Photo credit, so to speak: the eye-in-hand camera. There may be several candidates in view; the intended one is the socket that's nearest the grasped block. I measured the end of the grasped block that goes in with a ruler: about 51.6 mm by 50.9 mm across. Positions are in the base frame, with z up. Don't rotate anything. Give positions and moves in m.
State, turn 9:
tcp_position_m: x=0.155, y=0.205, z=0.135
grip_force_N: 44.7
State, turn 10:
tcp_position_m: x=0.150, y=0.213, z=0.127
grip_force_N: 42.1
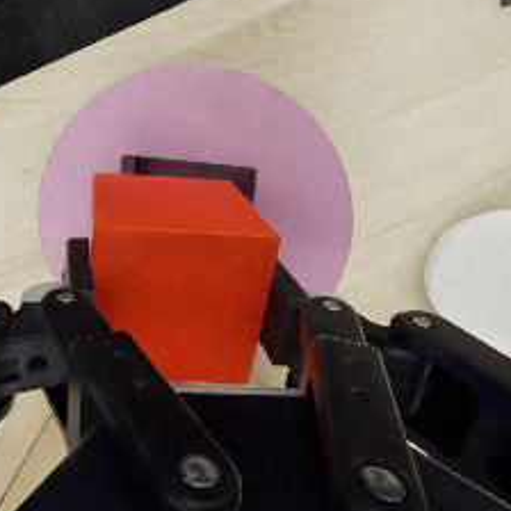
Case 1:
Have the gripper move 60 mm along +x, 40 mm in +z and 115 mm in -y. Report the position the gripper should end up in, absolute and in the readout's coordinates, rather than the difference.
x=0.210, y=0.098, z=0.167
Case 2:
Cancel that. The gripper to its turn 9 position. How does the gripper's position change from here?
x=0.005, y=-0.008, z=0.008
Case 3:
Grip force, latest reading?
42.1 N
